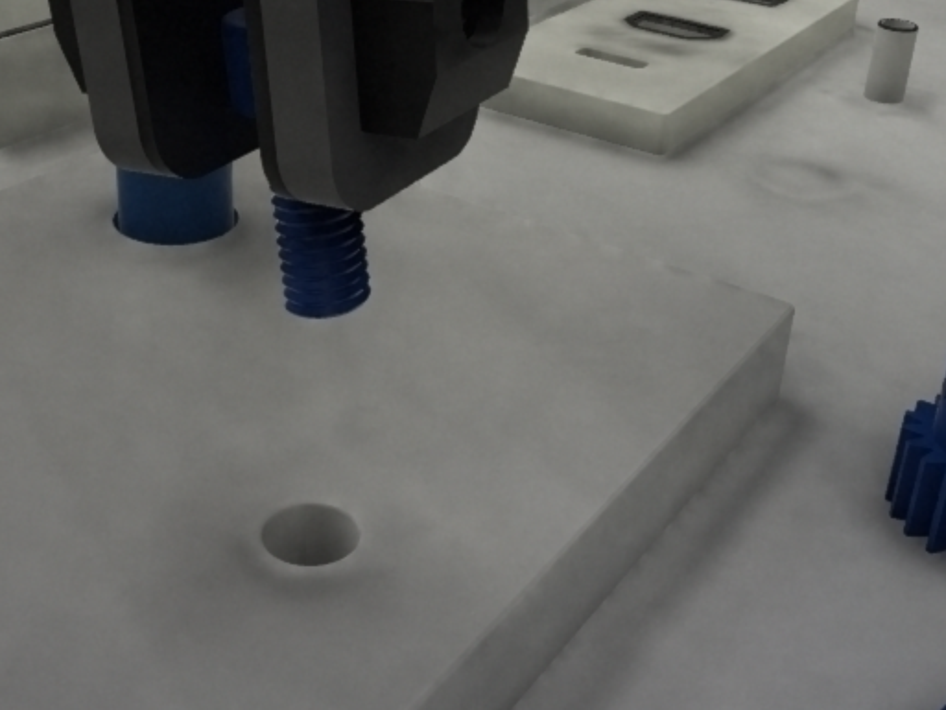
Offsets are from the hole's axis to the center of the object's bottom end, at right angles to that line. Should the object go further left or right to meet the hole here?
left
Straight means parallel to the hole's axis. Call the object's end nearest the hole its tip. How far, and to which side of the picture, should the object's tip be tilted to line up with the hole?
7.0° to the left
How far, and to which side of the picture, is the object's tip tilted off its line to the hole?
7.0° to the right
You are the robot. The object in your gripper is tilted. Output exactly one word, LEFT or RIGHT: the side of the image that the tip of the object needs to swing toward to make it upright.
LEFT
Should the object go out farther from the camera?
No
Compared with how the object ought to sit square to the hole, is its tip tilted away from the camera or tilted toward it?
Toward it
